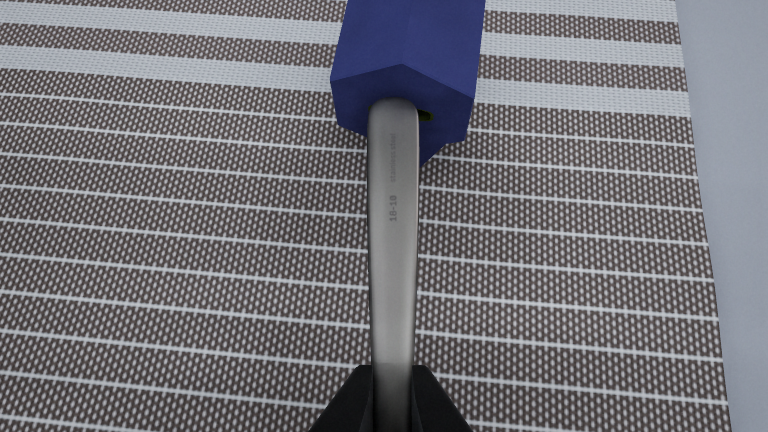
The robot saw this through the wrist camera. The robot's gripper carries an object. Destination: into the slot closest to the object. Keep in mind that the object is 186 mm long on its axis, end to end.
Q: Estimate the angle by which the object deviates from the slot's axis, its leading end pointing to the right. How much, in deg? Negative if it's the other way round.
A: -8
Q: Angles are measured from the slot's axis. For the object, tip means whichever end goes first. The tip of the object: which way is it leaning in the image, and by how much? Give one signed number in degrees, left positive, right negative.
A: 8°
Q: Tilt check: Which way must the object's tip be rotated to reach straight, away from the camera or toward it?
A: The tip must be rotated 4° toward the camera.
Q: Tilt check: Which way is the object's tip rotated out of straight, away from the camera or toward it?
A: The tip is rotated 4° away from the camera.
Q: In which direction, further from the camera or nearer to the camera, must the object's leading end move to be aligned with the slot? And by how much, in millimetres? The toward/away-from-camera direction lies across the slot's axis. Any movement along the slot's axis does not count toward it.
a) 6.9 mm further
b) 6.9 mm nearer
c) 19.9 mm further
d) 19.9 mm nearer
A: a
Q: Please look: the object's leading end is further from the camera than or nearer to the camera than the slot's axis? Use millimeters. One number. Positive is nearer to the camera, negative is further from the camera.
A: 6.9
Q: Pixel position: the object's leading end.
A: (393, 97)
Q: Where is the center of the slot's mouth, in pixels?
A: (400, 113)
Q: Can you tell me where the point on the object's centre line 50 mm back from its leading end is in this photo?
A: (392, 277)
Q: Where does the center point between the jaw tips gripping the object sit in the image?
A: (392, 388)
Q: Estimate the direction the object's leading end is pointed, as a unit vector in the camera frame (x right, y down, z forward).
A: [0.01, -0.90, 0.43]
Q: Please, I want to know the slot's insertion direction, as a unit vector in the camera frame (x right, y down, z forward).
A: [0.15, -0.91, 0.37]
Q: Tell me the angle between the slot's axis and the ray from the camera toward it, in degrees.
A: 57°
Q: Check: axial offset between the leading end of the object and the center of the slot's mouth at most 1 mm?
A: yes
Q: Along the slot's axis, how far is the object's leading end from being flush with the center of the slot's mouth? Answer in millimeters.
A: 0.2 mm
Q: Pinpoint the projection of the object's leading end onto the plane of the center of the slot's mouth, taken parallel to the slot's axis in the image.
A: (393, 97)
